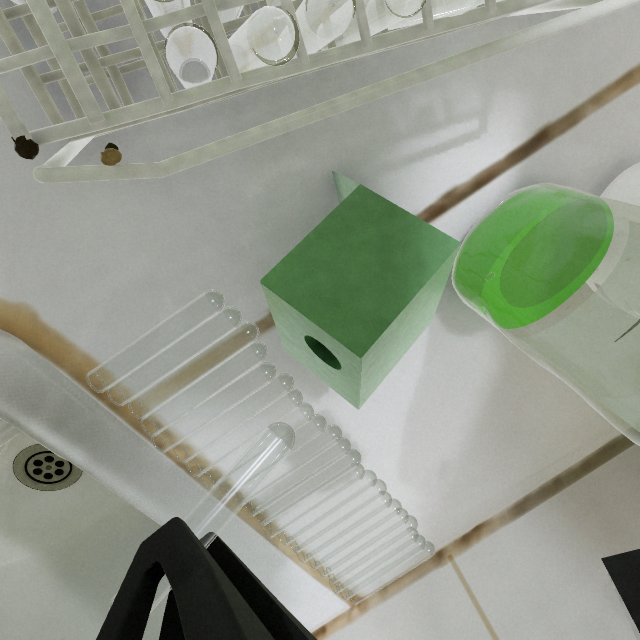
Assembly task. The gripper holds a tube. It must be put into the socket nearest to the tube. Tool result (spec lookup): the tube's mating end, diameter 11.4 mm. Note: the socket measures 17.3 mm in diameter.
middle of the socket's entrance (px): [322, 352]
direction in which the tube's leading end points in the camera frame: [0.66, -0.69, 0.31]
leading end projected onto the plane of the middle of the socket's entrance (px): [337, 371]
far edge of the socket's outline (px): [319, 357]
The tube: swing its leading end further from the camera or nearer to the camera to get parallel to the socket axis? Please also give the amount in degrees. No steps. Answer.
0°
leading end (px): [290, 425]
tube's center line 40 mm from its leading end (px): [204, 522]
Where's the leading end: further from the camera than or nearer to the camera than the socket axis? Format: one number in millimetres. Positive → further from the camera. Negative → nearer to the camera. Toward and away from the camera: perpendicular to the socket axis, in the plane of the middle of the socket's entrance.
5.7
